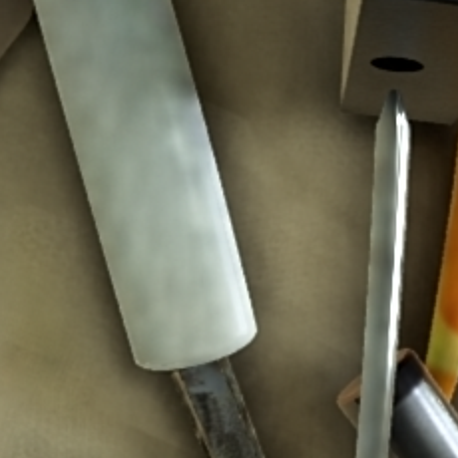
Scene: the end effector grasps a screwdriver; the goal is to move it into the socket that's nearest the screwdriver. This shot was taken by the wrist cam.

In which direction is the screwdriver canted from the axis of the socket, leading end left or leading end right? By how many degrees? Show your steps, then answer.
Leading end at (394, 90)
50 mm back along its center line: (382, 337)
If it were straight, that would be at (377, 337)
The difference has a component of 4.6 px right
At about 5.16 px/mm, that's 4.6 / 5.16 = 0.9 mm
Its rear end leans asin(0.9 / 50) = 1° that way, so its leading end points left
Answer: 1 degree left

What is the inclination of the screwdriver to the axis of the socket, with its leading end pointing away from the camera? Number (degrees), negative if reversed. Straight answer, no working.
-1

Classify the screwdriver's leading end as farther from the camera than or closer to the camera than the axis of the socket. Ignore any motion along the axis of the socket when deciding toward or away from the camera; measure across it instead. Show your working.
Leading end at (394, 90), socket at (397, 64)
Gap along the axis ≈ 2.5 mm
Pushed straight in, it lands at (395, 78)
Its miss has a component of 14.3 px farther from the camera
Scale that way ≈ 1.5 px/mm
Offset = 14.3 / 1.5 = 9.5 mm
Answer: Farther
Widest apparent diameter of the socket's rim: 54 px
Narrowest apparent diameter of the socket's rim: 15 px
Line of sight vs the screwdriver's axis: 75 degrees
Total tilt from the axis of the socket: 1 degree
